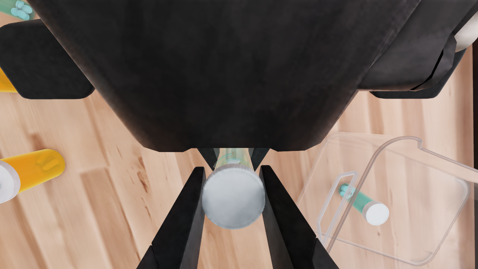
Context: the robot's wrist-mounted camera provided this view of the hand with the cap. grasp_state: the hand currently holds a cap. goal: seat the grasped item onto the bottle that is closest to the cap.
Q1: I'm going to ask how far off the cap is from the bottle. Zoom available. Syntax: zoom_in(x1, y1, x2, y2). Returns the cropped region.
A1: zoom_in(160, 110, 290, 240)
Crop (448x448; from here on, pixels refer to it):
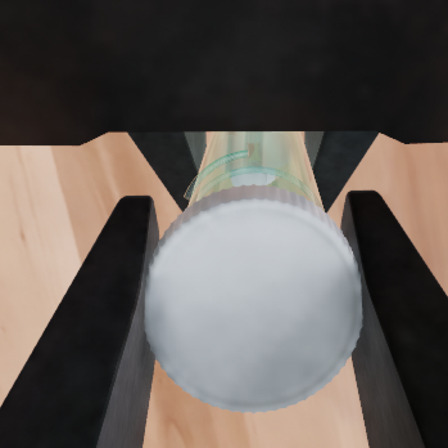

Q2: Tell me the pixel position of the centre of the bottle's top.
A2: [255, 238]

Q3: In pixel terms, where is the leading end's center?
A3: [253, 286]

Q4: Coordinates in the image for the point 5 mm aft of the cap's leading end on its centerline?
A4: [253, 303]

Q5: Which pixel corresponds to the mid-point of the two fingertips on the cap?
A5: [250, 214]

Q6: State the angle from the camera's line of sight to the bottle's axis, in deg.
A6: 22

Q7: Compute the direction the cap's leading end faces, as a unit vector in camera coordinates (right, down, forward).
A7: [-0.05, -0.11, 0.99]

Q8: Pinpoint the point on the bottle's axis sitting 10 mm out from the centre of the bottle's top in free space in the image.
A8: [256, 266]

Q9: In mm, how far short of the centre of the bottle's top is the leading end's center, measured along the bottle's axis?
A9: 19.4 mm

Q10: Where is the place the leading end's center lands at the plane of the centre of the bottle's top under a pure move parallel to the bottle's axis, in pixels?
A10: [252, 229]

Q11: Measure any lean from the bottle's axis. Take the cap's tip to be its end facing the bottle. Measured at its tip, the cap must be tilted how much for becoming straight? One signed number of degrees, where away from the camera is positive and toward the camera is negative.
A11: -3°

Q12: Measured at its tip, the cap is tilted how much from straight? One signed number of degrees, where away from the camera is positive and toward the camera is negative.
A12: +3°

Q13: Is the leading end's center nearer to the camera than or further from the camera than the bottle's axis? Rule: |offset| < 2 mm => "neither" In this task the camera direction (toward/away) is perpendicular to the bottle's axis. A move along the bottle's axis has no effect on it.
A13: neither
